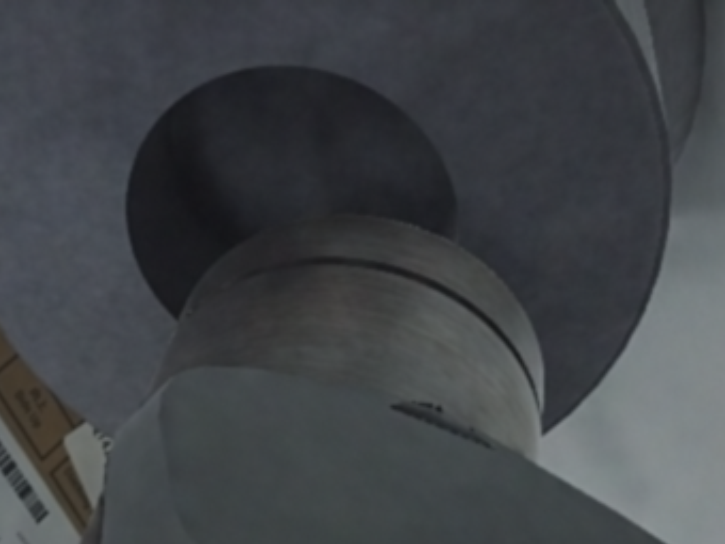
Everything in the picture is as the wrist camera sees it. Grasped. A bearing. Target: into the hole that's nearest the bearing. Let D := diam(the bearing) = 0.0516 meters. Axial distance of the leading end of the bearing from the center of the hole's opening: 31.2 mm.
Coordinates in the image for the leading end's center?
(354, 378)
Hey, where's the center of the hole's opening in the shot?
(288, 231)
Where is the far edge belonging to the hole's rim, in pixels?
(258, 365)
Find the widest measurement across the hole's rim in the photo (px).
337 px
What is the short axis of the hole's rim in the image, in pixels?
300 px
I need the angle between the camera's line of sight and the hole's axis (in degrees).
29.8 degrees
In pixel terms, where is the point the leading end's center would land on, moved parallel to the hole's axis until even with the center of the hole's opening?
(377, 266)
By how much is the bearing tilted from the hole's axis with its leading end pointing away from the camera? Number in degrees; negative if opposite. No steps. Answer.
-1.3
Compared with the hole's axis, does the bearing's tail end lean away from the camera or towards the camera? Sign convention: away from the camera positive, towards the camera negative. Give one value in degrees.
1.3
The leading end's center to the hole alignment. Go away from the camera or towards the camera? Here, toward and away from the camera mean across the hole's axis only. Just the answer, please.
Towards
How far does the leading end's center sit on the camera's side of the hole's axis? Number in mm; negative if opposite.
-2
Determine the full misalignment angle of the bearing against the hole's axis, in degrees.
1.9 degrees
